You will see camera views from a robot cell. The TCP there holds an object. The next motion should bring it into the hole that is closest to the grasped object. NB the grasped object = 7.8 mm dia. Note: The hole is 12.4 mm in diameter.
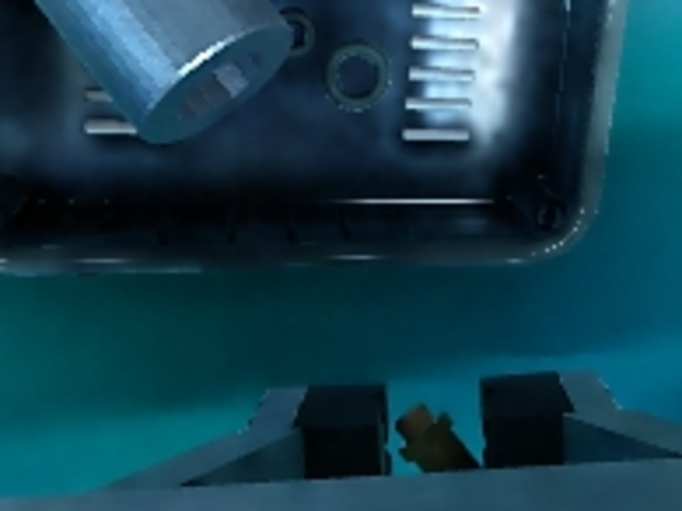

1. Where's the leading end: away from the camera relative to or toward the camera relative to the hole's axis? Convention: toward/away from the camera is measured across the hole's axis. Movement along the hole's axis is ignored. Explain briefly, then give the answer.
Leading end at (406, 412), hole at (221, 86)
Gap along the axis ≈ 44.8 mm
Pushed straight in, it lands at (191, 140)
Its miss has a component of 25.3 px away from the camera
Scale that way ≈ 2.46 px/mm
Offset = 25.3 / 2.46 = 10.3 mm
Final answer: Away

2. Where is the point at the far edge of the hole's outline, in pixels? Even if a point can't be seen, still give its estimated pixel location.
(229, 100)

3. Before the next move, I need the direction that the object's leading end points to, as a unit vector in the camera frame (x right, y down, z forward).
[-0.64, -0.76, 0.13]

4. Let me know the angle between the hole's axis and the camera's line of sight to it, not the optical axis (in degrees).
72°

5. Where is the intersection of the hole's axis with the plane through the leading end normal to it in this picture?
(456, 382)
